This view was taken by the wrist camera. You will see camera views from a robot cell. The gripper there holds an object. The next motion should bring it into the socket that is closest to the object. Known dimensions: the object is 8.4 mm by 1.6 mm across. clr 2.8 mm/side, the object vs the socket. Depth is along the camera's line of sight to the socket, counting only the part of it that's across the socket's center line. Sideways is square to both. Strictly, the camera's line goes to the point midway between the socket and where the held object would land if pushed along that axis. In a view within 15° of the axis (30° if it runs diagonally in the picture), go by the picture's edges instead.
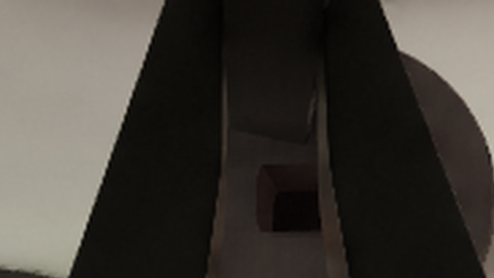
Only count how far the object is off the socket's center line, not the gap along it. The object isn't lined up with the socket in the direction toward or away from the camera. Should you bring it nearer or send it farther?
Nearer
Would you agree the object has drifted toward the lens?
No
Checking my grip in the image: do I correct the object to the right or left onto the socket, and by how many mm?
Right, 1.8 mm
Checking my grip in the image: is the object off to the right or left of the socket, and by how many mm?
Left, 1.8 mm
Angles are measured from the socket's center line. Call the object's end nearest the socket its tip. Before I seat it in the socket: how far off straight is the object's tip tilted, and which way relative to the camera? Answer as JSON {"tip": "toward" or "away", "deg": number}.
{"tip": "away", "deg": 7}
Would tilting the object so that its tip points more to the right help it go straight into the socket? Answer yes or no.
yes
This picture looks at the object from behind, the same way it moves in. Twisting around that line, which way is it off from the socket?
Clockwise.
